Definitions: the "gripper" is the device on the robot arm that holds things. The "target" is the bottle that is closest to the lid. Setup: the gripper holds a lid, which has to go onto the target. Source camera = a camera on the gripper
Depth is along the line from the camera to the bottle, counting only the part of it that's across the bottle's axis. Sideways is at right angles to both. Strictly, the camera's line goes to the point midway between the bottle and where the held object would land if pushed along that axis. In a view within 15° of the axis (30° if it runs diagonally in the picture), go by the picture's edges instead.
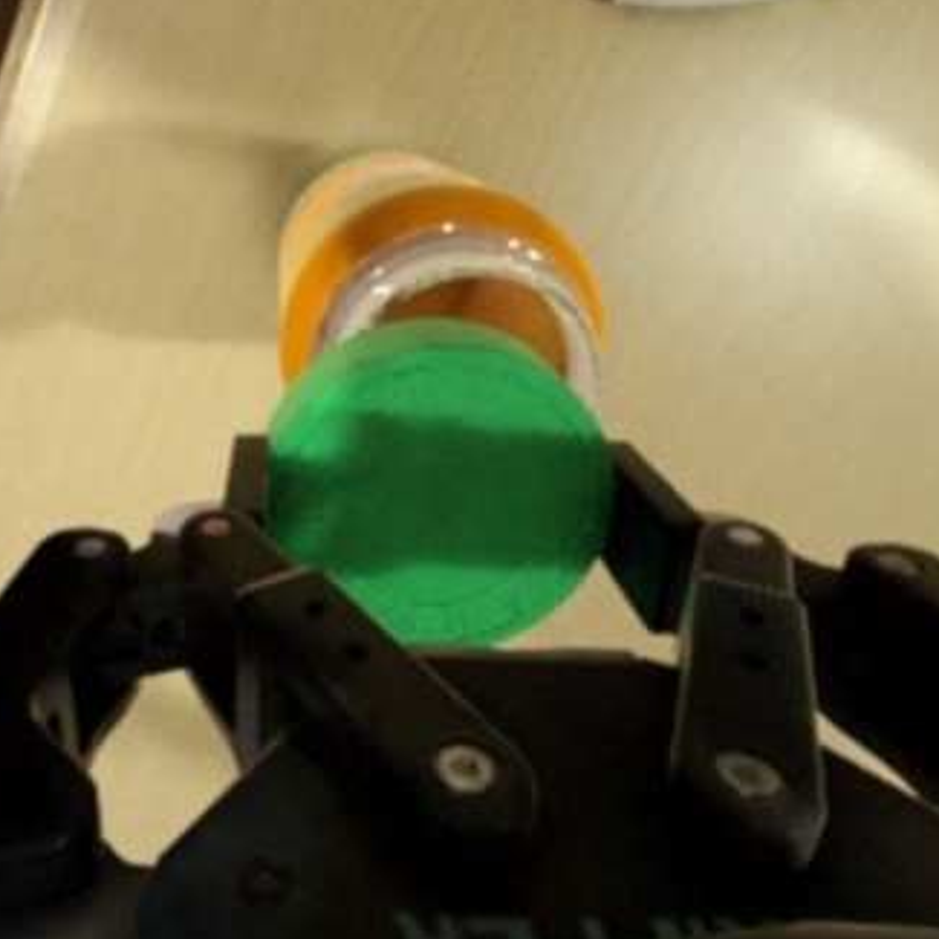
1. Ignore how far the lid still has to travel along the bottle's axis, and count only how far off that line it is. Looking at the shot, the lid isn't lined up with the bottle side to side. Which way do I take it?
Right

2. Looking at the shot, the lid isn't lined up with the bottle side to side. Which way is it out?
Left

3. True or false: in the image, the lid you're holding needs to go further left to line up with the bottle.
False

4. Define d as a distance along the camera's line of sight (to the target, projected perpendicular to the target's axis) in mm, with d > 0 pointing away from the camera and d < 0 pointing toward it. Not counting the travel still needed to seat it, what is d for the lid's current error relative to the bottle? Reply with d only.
3.9

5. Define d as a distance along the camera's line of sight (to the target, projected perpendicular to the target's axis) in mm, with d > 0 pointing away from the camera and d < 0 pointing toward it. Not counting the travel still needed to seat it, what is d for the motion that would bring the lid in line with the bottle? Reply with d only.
-3.9
